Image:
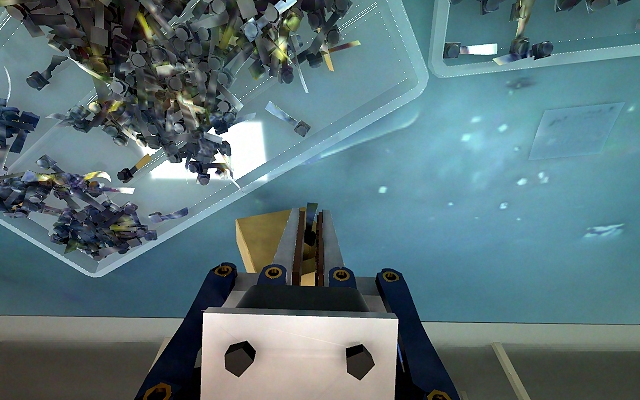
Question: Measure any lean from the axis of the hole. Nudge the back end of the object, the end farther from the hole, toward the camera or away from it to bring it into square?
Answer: Toward the camera
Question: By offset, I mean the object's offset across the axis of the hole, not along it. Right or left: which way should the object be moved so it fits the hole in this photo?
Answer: left
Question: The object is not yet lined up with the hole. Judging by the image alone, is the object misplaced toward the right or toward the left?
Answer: Toward the right
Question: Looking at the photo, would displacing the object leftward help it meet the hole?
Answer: Yes
